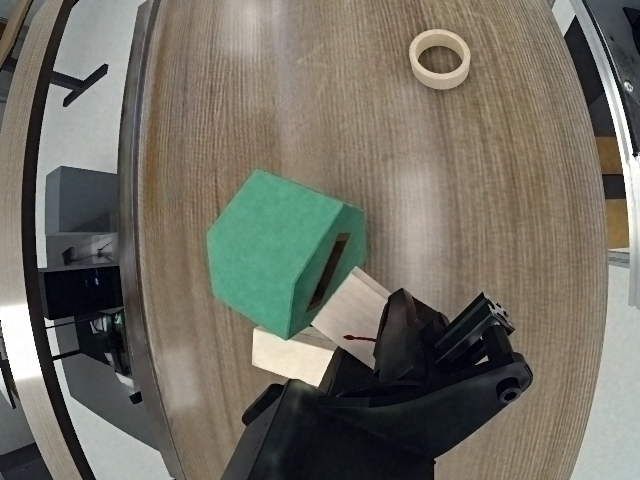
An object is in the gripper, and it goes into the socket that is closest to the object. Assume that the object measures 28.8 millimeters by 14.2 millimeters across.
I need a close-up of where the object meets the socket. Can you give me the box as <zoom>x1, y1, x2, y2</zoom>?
<zoom>280, 210, 430, 360</zoom>
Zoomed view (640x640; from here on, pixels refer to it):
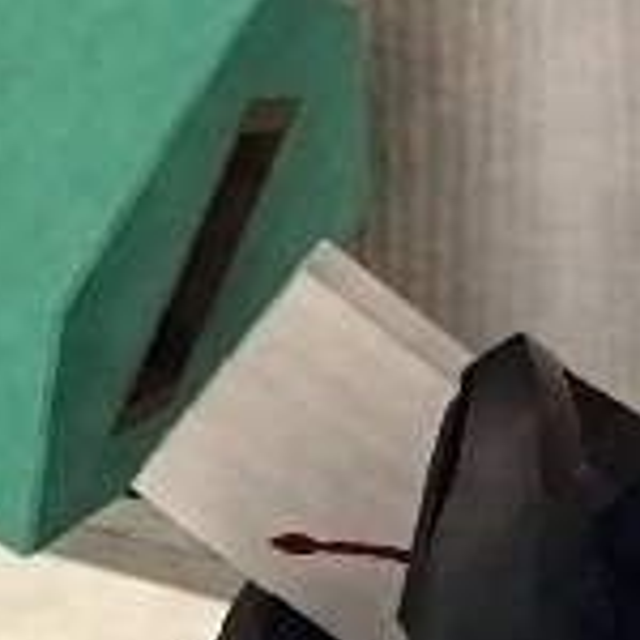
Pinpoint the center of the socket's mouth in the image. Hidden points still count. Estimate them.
[207, 265]
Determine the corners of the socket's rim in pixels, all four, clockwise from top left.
[240, 132], [285, 129], [178, 379], [124, 408]
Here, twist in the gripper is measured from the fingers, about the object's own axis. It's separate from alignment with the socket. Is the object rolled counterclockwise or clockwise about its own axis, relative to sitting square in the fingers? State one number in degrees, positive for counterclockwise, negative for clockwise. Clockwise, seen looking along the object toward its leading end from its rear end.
-11
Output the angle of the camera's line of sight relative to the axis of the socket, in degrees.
75°
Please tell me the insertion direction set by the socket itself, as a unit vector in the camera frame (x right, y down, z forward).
[-0.86, -0.40, 0.32]
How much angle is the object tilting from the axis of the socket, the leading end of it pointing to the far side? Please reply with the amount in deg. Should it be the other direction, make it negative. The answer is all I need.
-13
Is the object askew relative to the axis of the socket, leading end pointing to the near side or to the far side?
Near side
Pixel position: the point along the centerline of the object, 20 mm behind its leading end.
[385, 482]
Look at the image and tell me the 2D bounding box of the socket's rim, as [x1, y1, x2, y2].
[124, 129, 285, 408]
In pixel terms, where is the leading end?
[226, 360]
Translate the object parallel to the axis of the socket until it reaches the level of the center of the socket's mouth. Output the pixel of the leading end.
[172, 332]
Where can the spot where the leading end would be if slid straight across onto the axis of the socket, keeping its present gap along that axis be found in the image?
[261, 292]
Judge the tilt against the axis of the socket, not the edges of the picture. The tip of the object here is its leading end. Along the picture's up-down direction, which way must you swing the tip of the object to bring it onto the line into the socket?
Downward
